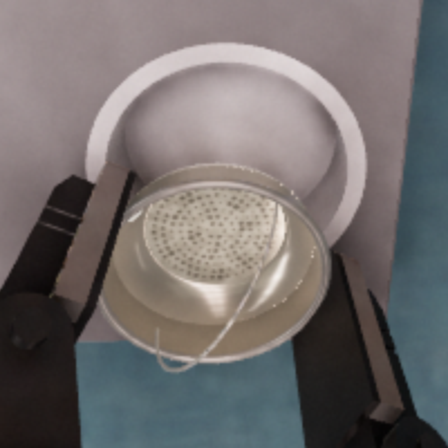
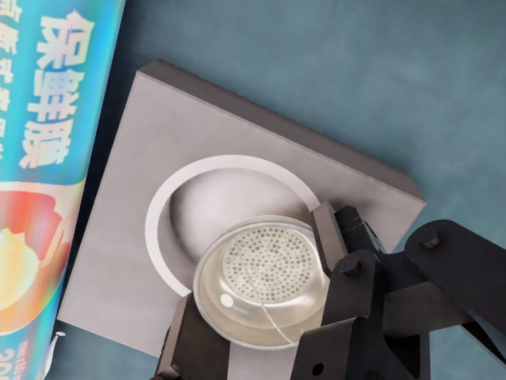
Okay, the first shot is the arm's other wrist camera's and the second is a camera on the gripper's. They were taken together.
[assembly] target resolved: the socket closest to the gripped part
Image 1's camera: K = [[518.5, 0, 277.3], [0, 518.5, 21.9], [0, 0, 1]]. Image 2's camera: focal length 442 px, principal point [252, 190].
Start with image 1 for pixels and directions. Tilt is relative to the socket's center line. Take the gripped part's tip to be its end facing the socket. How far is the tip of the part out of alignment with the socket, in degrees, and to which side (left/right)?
3 degrees, left

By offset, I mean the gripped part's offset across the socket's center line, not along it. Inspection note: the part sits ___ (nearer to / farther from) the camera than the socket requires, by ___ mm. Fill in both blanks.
Farther from, 15 mm

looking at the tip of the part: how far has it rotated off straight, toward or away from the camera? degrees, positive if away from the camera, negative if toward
-3°

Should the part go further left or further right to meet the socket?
right

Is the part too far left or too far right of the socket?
left

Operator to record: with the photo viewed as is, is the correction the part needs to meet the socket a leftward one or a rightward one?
Rightward
